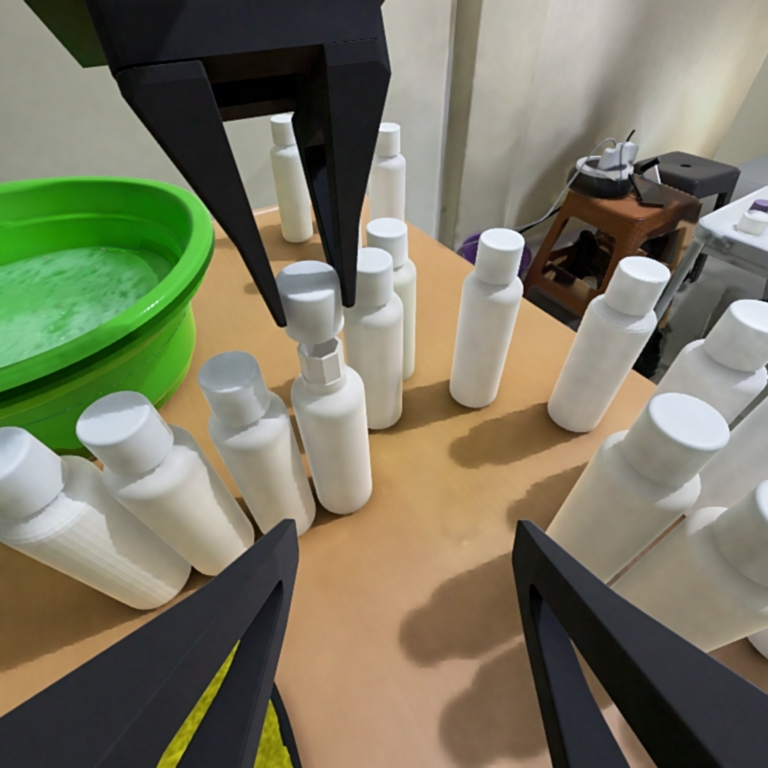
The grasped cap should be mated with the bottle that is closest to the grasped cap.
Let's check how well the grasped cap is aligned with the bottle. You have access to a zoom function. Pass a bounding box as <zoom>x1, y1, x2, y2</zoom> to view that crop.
<zoom>250, 220, 400, 370</zoom>
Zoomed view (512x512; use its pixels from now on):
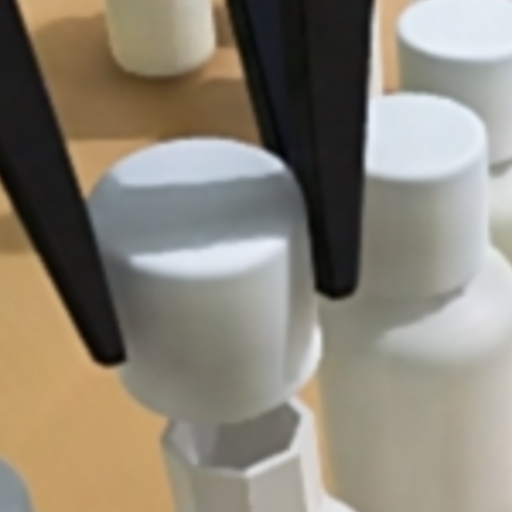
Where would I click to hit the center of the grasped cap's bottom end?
[218, 352]
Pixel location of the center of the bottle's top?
[236, 427]
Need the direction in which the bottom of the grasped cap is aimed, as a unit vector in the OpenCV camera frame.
[-0.01, 0.62, 0.79]
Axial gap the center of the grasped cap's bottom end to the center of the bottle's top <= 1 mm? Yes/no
no
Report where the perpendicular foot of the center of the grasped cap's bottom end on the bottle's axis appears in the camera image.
[223, 350]
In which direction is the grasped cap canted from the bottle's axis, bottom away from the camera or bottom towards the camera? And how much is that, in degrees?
5° away
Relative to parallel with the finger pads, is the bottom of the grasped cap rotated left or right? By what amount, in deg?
0°
